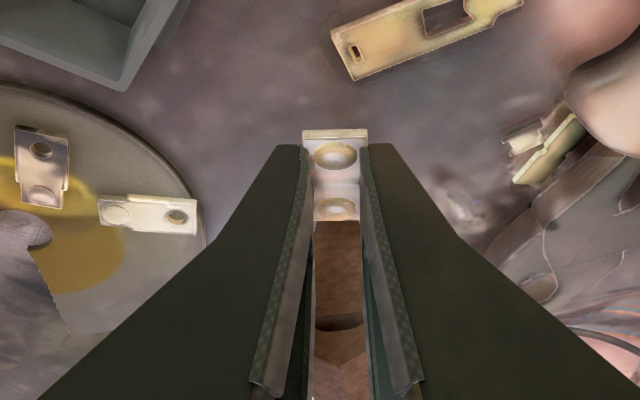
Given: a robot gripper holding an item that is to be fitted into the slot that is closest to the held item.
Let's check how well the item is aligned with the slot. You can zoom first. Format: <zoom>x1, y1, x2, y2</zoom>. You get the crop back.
<zoom>200, 10, 590, 400</zoom>
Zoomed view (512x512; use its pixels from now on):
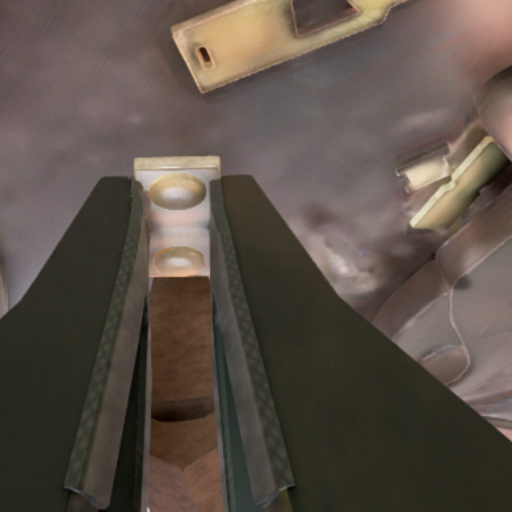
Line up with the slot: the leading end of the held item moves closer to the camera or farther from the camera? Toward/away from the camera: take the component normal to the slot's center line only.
closer
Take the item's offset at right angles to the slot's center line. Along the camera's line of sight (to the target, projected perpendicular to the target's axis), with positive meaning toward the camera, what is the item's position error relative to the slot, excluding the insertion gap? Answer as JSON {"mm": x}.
{"mm": -3.1}
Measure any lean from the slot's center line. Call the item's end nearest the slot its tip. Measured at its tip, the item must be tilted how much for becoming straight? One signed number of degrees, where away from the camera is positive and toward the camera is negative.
-13.0°
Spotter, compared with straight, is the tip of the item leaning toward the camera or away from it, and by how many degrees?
Away from the camera, 13.0°
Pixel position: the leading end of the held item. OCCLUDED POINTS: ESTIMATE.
(179, 275)
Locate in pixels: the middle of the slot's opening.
(182, 410)
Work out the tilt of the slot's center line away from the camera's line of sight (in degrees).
35.9
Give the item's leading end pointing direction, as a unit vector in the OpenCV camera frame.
[0.03, 0.55, 0.84]
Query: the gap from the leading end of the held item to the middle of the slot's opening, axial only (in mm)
24.9
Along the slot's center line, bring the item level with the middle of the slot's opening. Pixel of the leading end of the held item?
(207, 385)
